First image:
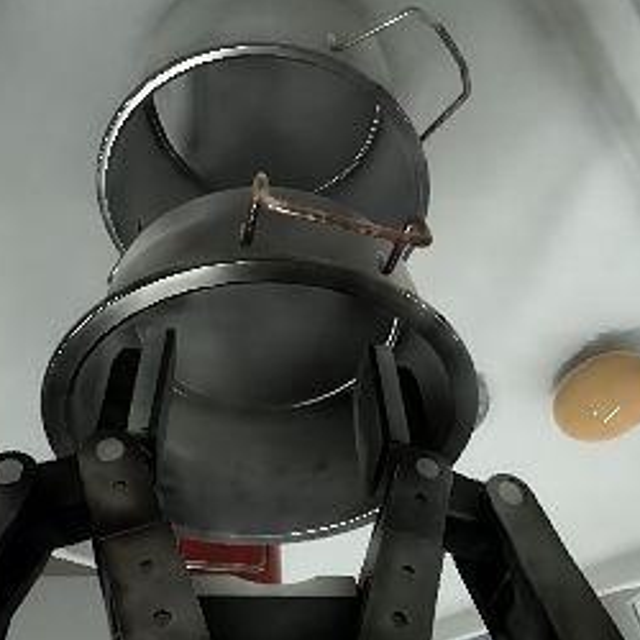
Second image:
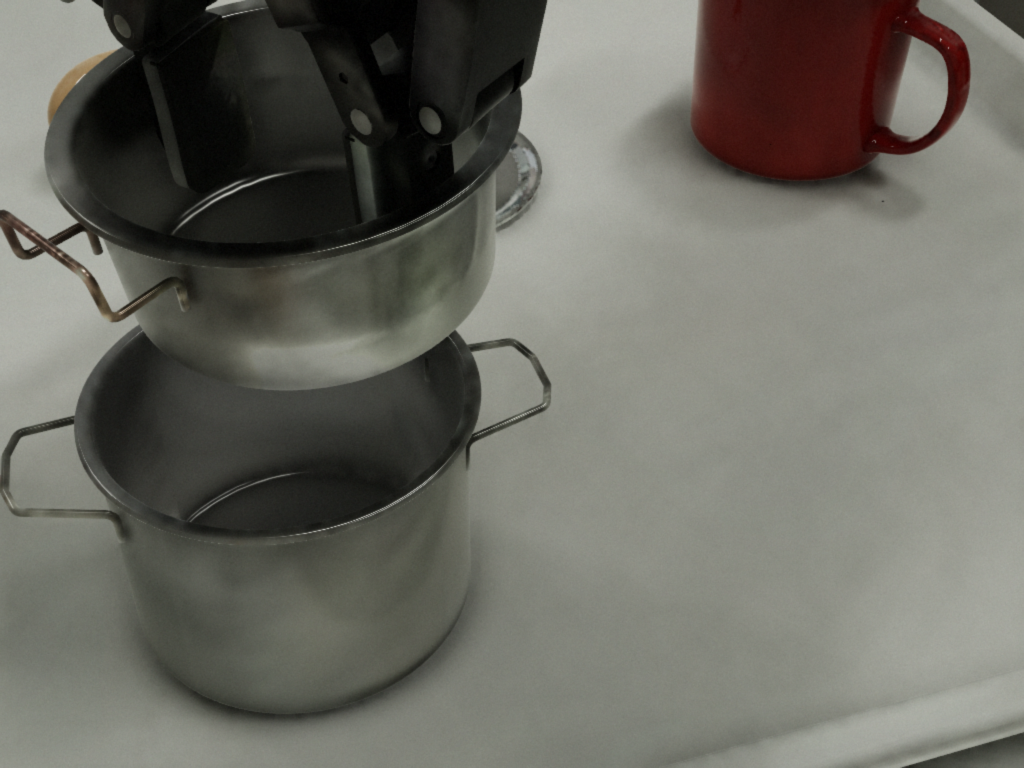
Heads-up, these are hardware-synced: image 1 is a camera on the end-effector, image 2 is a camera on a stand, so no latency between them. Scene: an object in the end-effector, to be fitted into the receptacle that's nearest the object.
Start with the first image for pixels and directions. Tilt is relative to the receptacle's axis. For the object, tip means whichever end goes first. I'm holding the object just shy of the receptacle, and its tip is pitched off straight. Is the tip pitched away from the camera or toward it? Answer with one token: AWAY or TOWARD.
AWAY

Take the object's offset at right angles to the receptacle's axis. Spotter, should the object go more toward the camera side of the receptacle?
Yes

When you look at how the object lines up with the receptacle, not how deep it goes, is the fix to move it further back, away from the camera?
No
